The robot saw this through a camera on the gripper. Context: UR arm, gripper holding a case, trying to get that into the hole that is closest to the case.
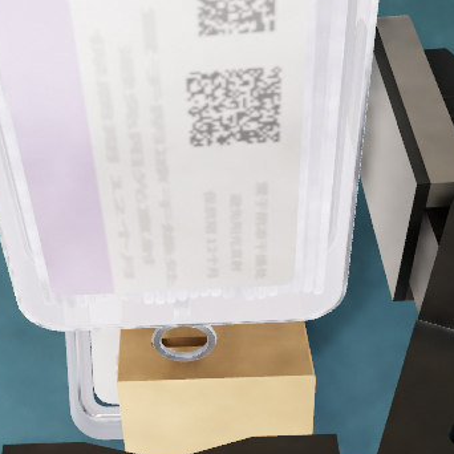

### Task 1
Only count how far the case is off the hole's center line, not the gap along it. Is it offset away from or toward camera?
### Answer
Toward
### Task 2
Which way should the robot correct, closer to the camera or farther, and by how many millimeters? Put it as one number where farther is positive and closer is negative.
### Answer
+6.2 mm
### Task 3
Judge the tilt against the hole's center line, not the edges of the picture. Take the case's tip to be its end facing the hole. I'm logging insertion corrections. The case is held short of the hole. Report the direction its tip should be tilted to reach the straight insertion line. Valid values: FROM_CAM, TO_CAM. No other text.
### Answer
TO_CAM
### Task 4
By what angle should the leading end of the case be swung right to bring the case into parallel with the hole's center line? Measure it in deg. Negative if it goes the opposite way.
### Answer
-1
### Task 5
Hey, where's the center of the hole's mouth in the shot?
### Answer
(183, 341)
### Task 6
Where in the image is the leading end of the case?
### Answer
(185, 359)
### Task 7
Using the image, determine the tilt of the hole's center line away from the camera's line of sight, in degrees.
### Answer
45
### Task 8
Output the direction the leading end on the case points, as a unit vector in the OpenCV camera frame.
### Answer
[0.10, 0.75, 0.65]
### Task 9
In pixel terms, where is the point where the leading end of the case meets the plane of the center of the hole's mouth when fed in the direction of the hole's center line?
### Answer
(186, 363)
